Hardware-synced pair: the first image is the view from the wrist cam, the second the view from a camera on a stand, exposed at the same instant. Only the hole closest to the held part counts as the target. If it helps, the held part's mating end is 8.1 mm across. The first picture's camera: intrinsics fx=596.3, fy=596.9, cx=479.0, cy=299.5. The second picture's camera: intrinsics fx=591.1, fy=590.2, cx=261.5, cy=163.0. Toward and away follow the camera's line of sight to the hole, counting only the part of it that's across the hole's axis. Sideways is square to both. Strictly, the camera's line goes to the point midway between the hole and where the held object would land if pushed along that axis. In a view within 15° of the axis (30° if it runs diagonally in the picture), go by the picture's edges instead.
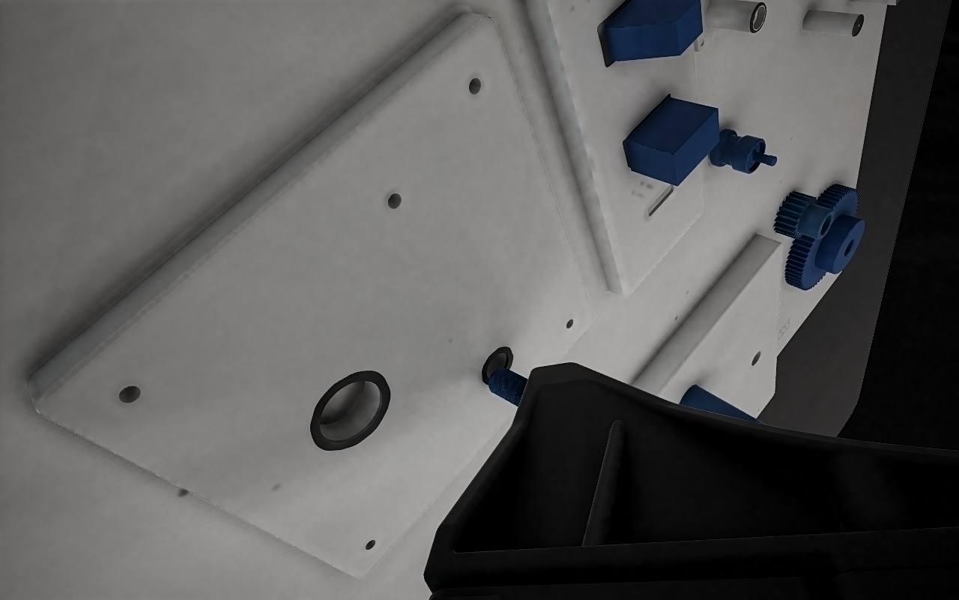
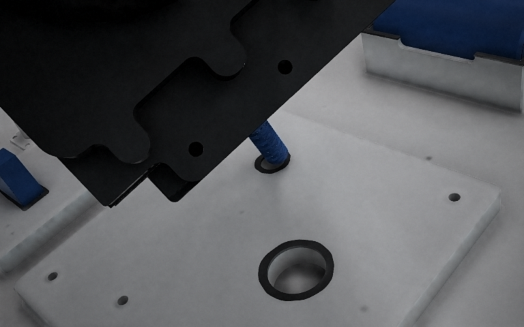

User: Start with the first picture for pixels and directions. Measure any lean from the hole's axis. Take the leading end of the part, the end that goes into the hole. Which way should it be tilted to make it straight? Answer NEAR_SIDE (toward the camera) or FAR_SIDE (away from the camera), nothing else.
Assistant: NEAR_SIDE
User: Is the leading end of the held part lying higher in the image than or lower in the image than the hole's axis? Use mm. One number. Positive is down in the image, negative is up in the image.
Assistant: 3.1
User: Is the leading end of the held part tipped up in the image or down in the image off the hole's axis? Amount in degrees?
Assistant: down, 6 degrees
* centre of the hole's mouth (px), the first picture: (497,366)
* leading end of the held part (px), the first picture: (499,380)
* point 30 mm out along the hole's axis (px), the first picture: (574,420)
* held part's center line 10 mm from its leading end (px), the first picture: (520,391)
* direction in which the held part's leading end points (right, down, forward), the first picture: [-0.57, -0.19, 0.80]
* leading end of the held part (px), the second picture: (277,155)
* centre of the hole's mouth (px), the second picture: (272,160)
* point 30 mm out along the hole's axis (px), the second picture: (251,91)
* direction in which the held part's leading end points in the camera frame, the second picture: [0.44, 0.55, 0.71]
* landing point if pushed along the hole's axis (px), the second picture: (279,162)
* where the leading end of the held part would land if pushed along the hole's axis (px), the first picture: (491,374)
